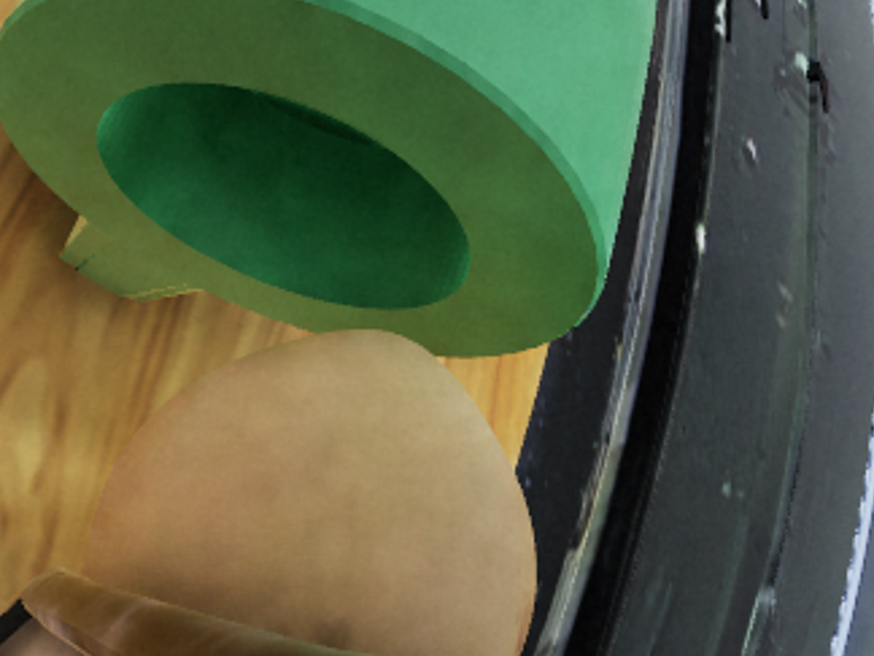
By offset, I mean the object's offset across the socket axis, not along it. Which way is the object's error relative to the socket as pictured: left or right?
Right

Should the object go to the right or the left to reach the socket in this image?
The left

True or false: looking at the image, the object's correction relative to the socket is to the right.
False

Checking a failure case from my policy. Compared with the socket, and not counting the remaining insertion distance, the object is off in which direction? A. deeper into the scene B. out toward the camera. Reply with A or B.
B
